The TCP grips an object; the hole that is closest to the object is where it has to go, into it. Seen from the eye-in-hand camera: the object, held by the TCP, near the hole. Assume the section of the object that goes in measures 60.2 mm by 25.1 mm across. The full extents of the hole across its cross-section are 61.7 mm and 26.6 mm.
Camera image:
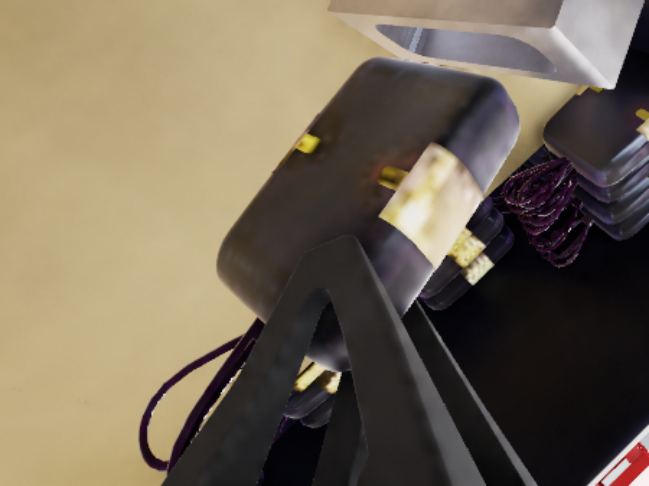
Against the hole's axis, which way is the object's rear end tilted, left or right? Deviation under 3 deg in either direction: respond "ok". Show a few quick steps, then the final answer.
Leading end at (446, 79)
50 mm back along its center line: (352, 210)
If it were straight, that would be at (389, 232)
The difference has a component of 41.1 px left
At about 3.43 px/mm, that's 41.1 / 3.43 = 12.0 mm
Its rear end leans asin(12.0 / 50) = 14° that way, so its leading end points right
Answer: Left
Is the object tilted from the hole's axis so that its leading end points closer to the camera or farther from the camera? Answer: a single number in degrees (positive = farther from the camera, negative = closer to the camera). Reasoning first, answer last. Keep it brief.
If it were straight, the object would be seen about 78° from end-on
It's seen about 65° from end-on
Its rear end leans 78 - 65 = 13° closer to the camera, so its leading end points farther from the camera
Answer: 13
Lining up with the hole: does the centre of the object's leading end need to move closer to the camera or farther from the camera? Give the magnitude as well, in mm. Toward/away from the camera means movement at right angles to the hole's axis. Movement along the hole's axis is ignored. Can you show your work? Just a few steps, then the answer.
Leading end at (446, 79), hole at (459, 47)
Gap along the axis ≈ 10.8 mm
Pushed straight in, it lands at (458, 47)
Its miss has a component of 0.2 px closer to the camera
Scale that way ≈ 0.88 px/mm
Offset = 0.2 / 0.88 = 0.2 mm
Answer: 0.2 mm farther
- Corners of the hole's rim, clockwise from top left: (365, 22), (524, 36), (566, 76), (413, 55)
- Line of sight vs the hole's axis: 74 deg
